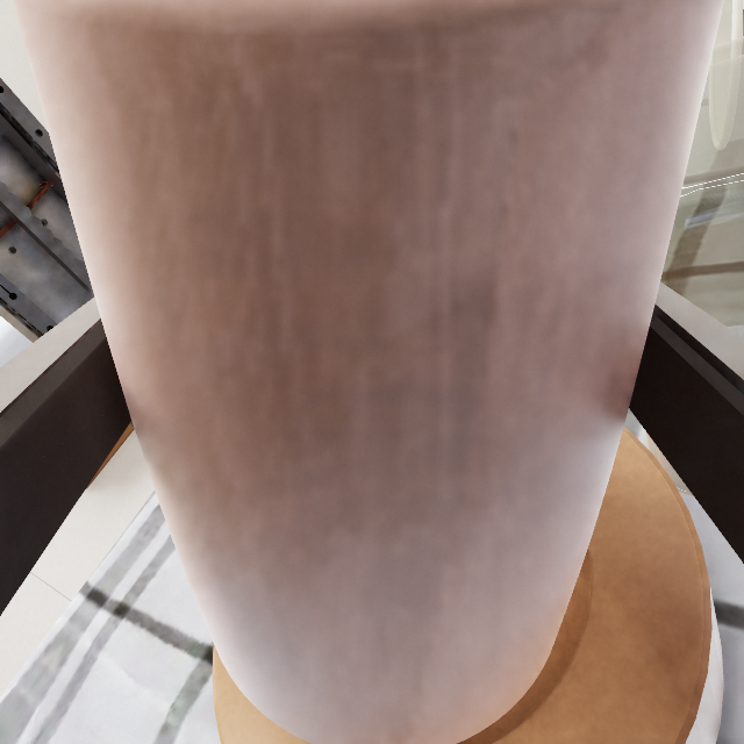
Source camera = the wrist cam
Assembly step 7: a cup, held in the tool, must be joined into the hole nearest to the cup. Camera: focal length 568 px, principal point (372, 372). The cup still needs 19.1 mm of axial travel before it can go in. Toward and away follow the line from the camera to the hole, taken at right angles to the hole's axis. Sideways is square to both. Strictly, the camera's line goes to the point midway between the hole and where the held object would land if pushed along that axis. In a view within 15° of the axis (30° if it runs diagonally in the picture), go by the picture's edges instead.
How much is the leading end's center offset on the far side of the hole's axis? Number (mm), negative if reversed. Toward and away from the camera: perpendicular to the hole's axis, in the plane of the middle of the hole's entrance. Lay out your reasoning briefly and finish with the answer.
Leading end at (382, 554), hole at (419, 569)
Gap along the axis ≈ 19.1 mm
Pushed straight in, it lands at (417, 590)
Its miss has a component of 12.5 px toward the camera
Scale that way ≈ 3.65 px/mm
Offset = 12.5 / 3.65 = 3.4 mm
Final answer: -3.4

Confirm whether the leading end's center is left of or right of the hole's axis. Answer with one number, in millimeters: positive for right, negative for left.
-3.8

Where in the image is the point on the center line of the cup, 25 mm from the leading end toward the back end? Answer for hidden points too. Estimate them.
(380, 486)

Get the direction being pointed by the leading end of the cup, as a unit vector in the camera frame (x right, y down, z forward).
[0.02, 0.73, 0.68]
